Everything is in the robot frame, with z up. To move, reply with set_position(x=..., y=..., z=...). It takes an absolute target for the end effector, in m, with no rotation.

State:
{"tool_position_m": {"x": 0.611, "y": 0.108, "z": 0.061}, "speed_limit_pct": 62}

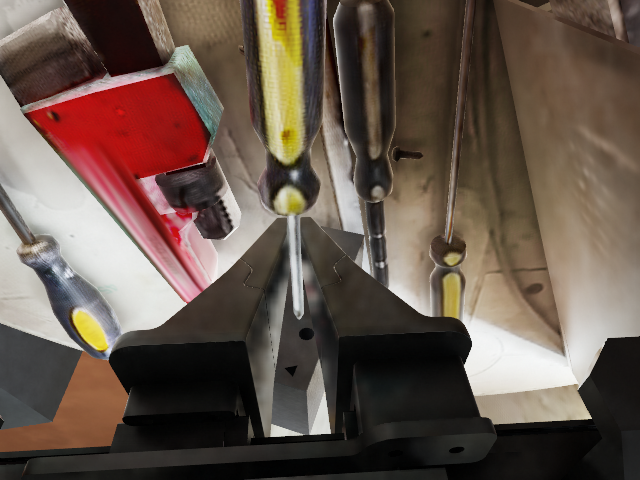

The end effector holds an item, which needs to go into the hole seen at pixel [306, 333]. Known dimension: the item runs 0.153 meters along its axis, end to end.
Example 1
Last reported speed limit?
62%

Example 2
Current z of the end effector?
0.061

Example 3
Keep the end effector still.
set_position(x=0.611, y=0.108, z=0.061)
